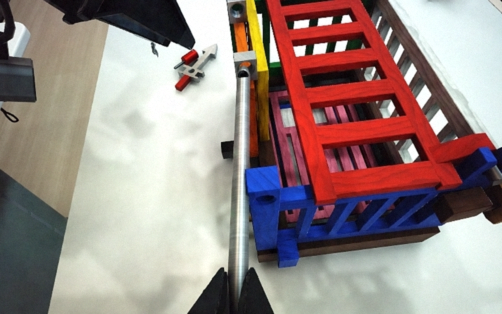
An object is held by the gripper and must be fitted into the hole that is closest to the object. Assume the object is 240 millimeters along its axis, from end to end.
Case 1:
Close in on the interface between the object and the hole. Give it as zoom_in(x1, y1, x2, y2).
zoom_in(200, 10, 300, 110)
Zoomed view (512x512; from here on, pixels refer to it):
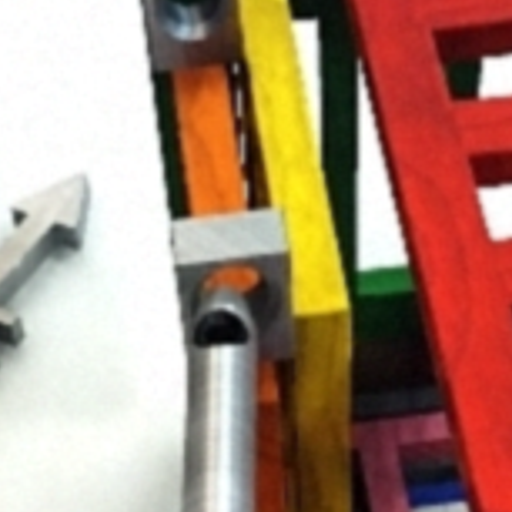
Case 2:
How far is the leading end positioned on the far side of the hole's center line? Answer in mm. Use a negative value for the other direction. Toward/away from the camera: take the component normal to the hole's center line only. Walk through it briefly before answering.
Leading end at [223, 298], hole at [236, 302]
Gap along the axis ≈ 1.3 mm
Pushed straight in, it lands at [222, 291]
Its miss has a component of 12.9 px to the near side
Scale that way ≈ 6.5 px/mm
Offset = 12.9 / 6.5 = 2.0 mm
Answer: -2.0
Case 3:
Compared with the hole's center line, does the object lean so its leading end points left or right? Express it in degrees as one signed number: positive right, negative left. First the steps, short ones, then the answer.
Leading end at [223, 298]
30 mm back along its center line: [219, 477]
If it were straight, that would be at [249, 483]
The difference has a component of 29.2 px left
At about 9.09 px/mm, that's 29.2 / 9.09 = 3.2 mm
Its rear end leans asin(3.2 / 30) = 6° that way, so its leading end points right
Answer: 6
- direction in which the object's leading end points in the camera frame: [0.00, -0.83, 0.56]
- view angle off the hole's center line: 41 degrees
